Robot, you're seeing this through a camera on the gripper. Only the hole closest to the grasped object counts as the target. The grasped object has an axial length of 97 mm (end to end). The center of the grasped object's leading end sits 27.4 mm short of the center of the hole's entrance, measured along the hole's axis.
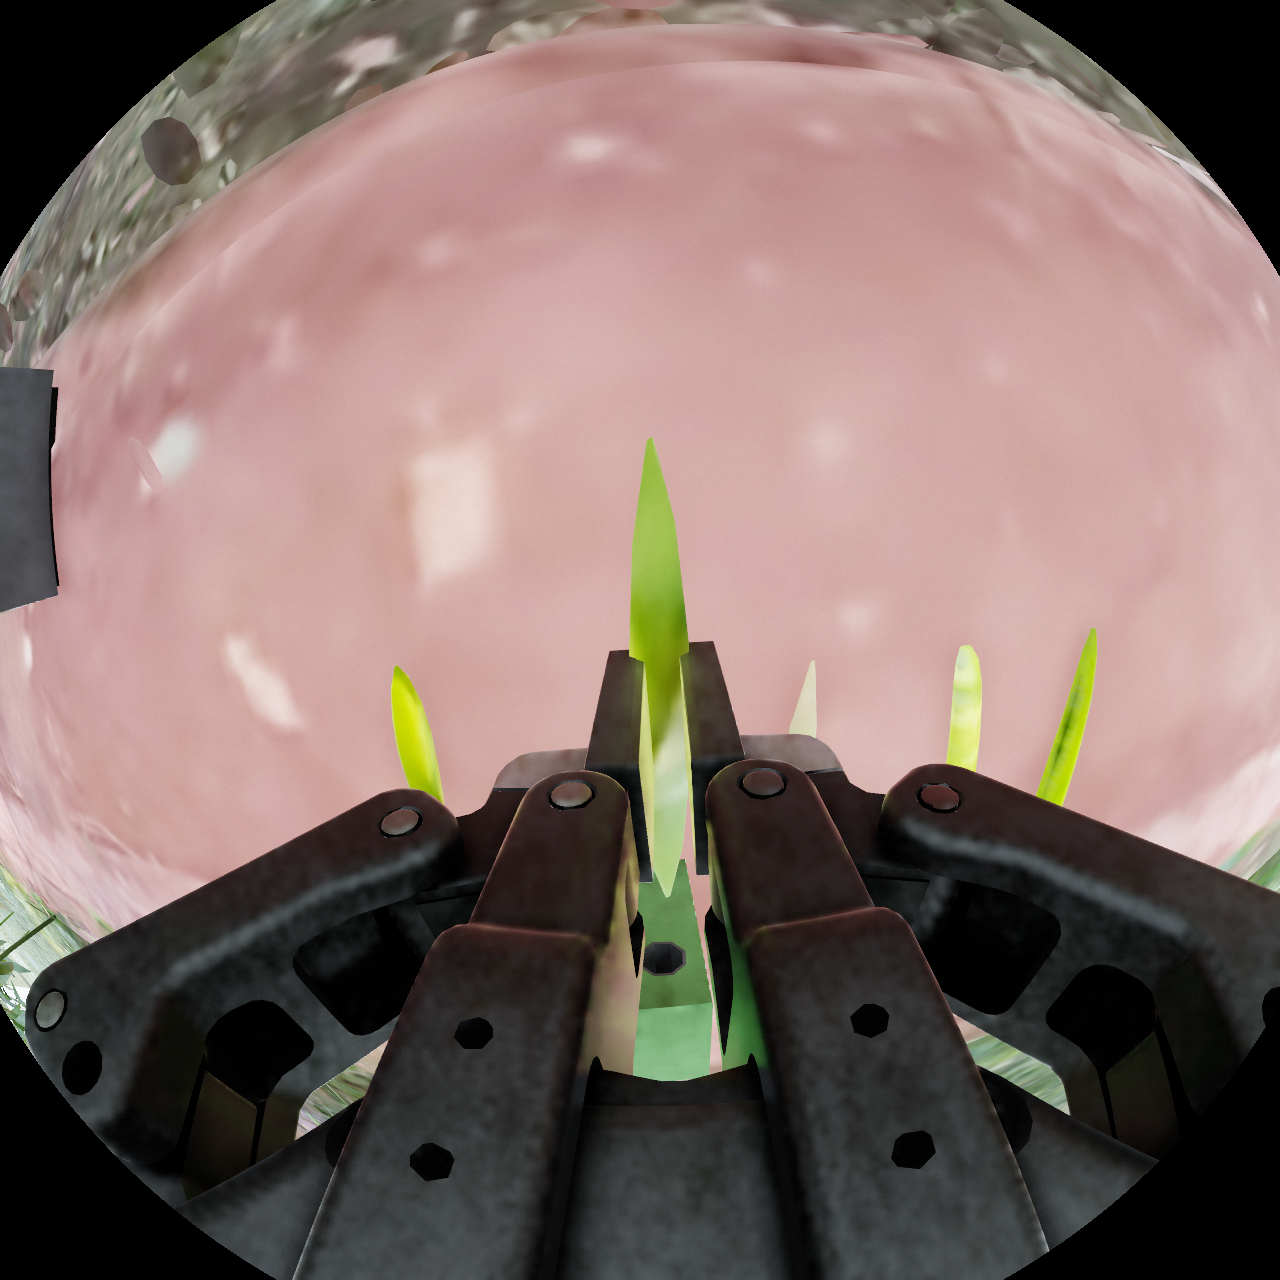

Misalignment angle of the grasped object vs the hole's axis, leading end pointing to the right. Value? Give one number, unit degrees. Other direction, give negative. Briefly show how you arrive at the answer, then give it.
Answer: Leading end at (667, 896)
50 mm back along its center line: (660, 701)
If it were straight, that would be at (656, 698)
The difference has a component of 3.8 px to the right
At about 5.4 px/mm, that's 3.8 / 5.4 = 0.7 mm
Its rear end leans asin(0.7 / 50) = 1° that way, so its leading end points to the left
=> -1
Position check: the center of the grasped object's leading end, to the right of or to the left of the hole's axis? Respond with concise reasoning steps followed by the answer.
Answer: Leading end at (667, 896), hole at (661, 958)
Gap along the axis ≈ 27.4 mm
Pushed straight in, it lands at (671, 967)
Its miss has a component of 8.6 px to the right
Scale that way ≈ 3.78 px/mm
Offset = 8.6 / 3.78 = 2.3 mm
=> right
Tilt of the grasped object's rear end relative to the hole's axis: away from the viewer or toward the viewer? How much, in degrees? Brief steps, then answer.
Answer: Leading end at (667, 896)
50 mm back along its center line: (660, 701)
If it were straight, that would be at (656, 698)
The difference has a component of 3.2 px toward the viewer
At about 1.97 px/mm, that's 3.2 / 1.97 = 1.6 mm
Its rear end leans asin(1.6 / 50) = 2° that way, so its leading end points away from the viewer
=> toward, 2 degrees
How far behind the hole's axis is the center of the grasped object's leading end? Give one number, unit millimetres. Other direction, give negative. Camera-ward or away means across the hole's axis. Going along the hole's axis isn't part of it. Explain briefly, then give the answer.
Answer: Leading end at (667, 896), hole at (661, 958)
Gap along the axis ≈ 27.4 mm
Pushed straight in, it lands at (671, 967)
Its miss has a component of 9.7 px toward the viewer
Scale that way ≈ 2.75 px/mm
Offset = 9.7 / 2.75 = 3.5 mm
=> -3.5
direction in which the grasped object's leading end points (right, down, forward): [0.05, 0.96, 0.28]
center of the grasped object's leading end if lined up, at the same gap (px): (657, 887)
